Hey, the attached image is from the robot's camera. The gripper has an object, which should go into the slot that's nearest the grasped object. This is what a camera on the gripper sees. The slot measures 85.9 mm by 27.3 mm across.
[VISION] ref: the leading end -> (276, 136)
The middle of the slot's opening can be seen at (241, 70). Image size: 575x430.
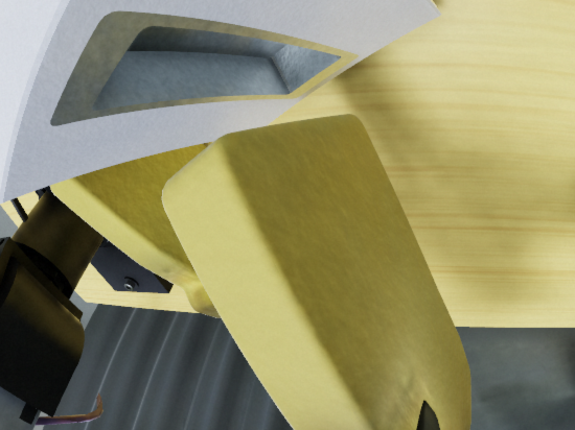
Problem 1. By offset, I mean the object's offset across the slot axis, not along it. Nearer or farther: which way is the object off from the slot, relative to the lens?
Farther
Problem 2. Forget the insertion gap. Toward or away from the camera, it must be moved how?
Toward the camera
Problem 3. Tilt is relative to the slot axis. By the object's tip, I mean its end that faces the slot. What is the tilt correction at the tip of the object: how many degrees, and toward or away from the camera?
3° away from the camera
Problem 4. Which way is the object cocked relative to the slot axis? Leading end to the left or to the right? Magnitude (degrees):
right, 1 degree
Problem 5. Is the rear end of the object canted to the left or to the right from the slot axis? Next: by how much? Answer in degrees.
left, 1 degree
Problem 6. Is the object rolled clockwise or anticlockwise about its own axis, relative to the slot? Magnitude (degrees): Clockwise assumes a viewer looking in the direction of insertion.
clockwise, 1 degree
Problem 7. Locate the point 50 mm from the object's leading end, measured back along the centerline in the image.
(347, 276)
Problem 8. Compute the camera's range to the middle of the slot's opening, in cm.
11.4 cm
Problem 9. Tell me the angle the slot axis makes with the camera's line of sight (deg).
66 degrees
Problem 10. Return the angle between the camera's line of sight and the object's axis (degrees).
80 degrees
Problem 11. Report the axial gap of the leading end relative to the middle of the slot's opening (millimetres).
20.6 mm
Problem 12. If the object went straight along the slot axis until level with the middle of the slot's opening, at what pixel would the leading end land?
(248, 82)
